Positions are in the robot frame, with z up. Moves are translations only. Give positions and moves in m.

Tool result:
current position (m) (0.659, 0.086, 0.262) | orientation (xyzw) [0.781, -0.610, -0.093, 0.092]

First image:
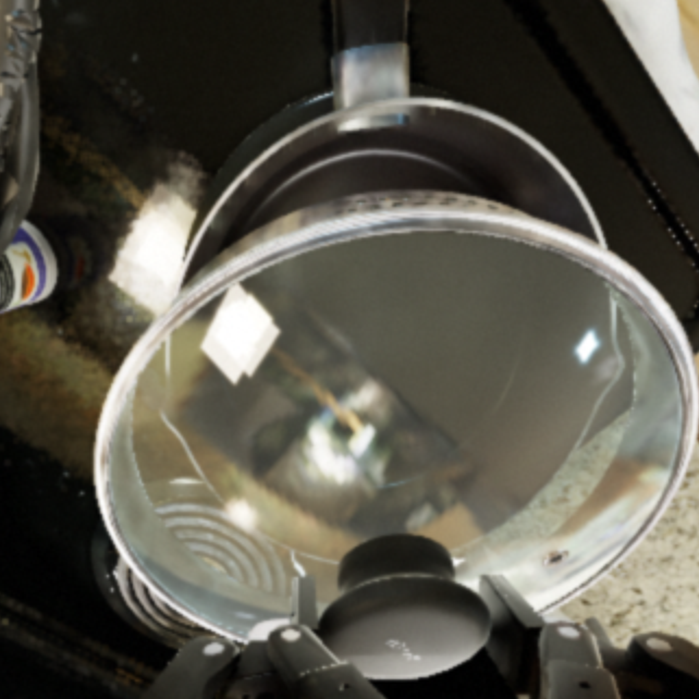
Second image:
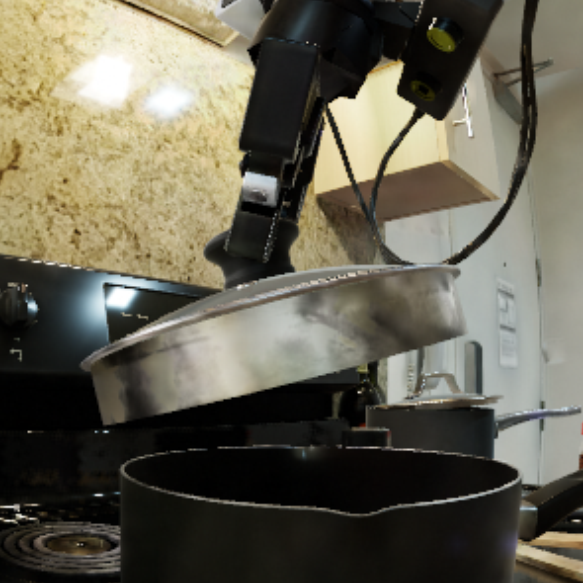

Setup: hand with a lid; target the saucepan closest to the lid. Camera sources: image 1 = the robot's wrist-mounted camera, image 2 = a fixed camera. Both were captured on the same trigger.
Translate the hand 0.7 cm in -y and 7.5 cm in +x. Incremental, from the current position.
(0.075, -0.007, 0.000)
